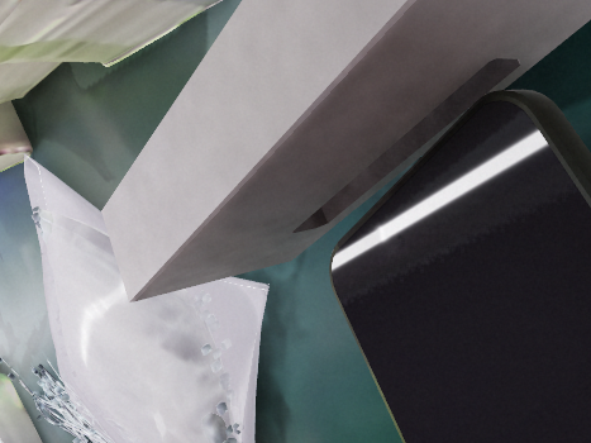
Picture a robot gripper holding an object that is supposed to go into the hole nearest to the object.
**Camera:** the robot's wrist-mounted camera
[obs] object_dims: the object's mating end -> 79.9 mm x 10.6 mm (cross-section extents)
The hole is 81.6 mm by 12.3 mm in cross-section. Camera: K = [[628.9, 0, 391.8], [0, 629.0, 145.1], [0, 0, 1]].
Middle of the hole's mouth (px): [392, 158]
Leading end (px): [410, 177]
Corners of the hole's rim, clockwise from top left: [289, 233], [493, 58], [527, 59], [324, 226]
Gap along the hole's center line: 6.7 mm
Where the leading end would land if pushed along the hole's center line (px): [398, 153]
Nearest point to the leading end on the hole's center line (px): [403, 183]
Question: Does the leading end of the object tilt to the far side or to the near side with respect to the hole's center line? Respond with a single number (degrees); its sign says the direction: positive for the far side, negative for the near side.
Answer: +4
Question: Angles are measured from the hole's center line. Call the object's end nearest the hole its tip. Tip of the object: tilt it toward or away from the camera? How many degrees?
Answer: Toward, 4°
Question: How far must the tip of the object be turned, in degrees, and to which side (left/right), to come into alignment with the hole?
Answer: 3 degrees, right
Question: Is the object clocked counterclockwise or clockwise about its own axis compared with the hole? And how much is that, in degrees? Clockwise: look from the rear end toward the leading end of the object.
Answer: 1° counterclockwise
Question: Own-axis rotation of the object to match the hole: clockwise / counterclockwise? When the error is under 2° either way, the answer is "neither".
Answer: neither
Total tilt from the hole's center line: 5°
